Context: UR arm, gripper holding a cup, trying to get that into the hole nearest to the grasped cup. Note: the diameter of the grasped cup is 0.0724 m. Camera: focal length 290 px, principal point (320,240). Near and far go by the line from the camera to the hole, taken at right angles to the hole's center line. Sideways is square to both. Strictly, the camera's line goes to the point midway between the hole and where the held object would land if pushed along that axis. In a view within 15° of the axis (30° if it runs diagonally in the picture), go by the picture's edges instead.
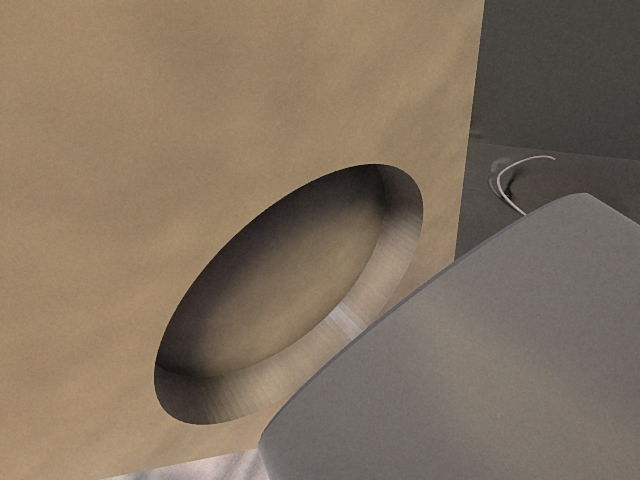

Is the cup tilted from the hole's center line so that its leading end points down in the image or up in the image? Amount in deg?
9.8° up
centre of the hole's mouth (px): (322,308)
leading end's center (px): (423,336)
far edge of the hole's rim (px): (359,335)
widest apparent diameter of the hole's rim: 338 px
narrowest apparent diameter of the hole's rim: 159 px
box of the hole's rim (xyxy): [153, 164, 423, 424]
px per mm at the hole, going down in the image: 4.2
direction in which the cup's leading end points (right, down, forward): [-0.51, -0.68, 0.53]
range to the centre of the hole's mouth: 7.2 cm
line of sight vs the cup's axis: 83.9°
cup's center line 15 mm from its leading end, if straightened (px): (493,399)
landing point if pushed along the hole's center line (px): (353,275)
